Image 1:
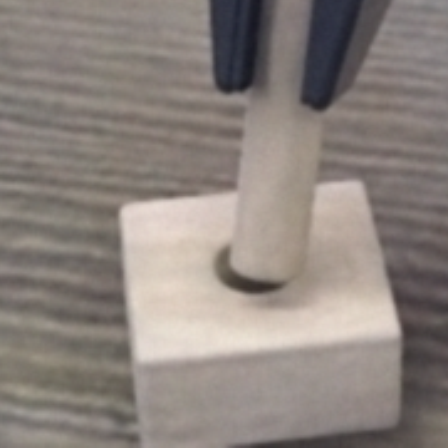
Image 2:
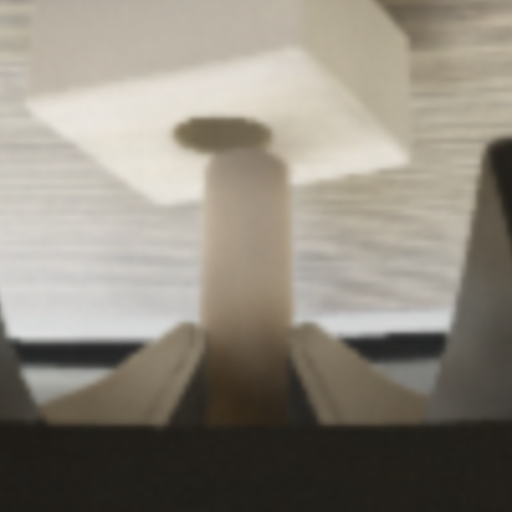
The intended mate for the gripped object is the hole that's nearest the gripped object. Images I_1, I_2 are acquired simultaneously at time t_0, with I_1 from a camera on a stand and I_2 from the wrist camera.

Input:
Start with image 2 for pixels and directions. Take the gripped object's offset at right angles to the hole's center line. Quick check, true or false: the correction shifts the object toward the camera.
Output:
True
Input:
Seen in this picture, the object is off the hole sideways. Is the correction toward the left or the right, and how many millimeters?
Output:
Toward the left, 2.5 mm
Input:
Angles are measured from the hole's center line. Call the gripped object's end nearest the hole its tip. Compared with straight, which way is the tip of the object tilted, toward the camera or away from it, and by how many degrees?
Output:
Away from the camera, 21°
